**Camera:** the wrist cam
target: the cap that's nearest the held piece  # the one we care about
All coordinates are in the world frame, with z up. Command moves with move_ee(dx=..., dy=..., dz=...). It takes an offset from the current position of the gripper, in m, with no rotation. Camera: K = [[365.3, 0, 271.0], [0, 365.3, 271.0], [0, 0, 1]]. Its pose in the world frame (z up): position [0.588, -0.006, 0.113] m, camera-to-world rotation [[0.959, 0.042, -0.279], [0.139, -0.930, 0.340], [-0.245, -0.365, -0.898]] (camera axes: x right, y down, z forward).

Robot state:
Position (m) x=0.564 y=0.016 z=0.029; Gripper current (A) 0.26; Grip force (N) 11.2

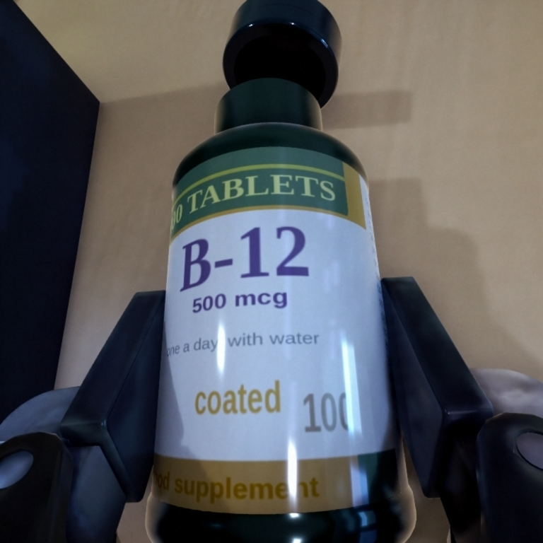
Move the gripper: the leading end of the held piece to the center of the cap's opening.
move_ee(dx=-0.002, dy=0.027, dz=-0.008)
